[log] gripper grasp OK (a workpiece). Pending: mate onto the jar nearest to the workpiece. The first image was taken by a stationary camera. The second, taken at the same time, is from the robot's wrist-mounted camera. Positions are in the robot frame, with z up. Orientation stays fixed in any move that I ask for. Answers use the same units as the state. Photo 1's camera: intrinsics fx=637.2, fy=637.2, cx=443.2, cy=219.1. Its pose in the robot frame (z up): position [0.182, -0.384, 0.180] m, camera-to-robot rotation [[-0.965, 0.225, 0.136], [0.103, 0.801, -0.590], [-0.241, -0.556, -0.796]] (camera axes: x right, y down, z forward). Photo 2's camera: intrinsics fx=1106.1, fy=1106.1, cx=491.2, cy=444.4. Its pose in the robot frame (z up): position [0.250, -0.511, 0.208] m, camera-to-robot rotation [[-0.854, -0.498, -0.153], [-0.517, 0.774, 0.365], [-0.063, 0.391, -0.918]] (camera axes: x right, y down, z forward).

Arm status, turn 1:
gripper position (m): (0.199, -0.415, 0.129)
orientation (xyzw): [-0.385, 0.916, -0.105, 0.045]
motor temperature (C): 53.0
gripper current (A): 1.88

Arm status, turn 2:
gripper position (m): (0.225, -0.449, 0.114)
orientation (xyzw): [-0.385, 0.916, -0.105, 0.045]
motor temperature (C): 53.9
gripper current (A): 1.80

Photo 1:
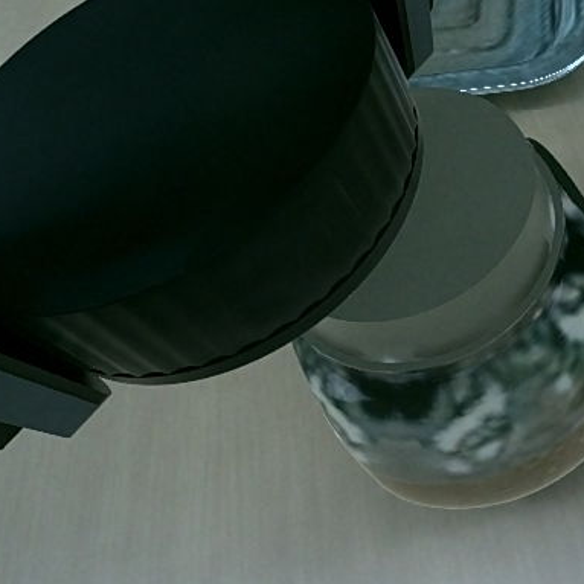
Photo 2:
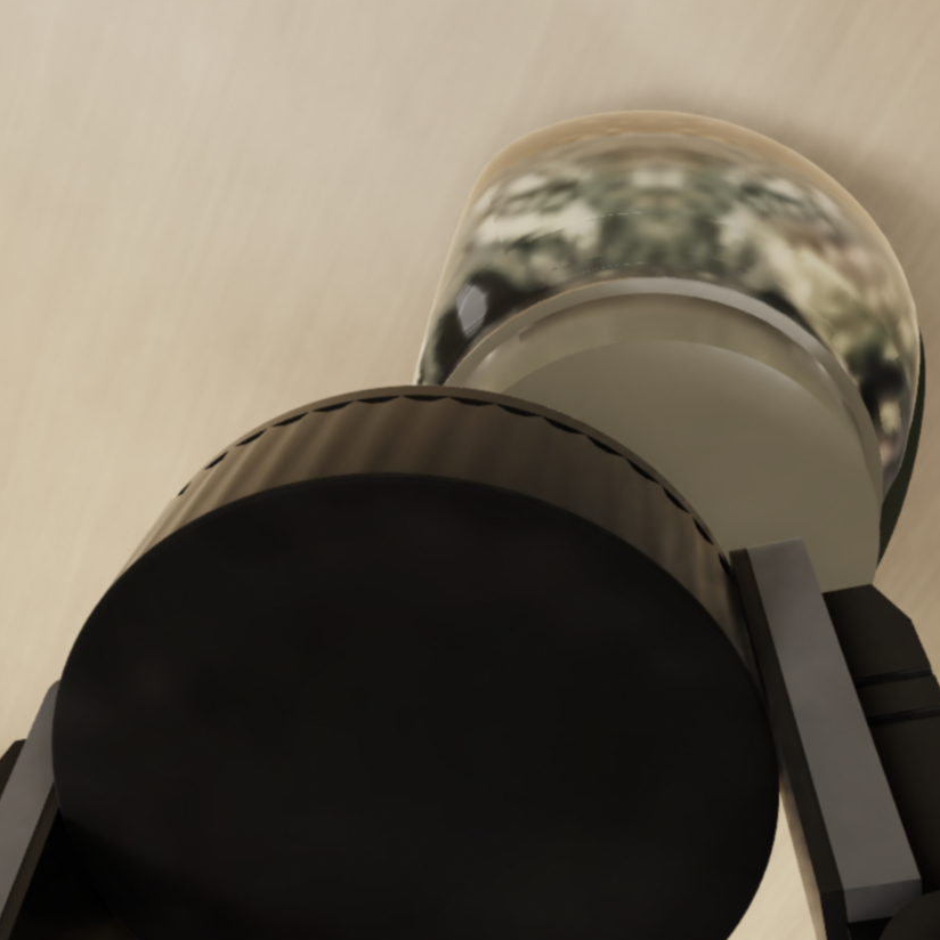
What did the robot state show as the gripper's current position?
(0.225, -0.449, 0.114)

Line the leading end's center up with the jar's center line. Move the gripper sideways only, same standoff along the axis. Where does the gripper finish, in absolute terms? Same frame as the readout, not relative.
(0.206, -0.462, 0.114)

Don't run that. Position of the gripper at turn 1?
(0.199, -0.415, 0.129)
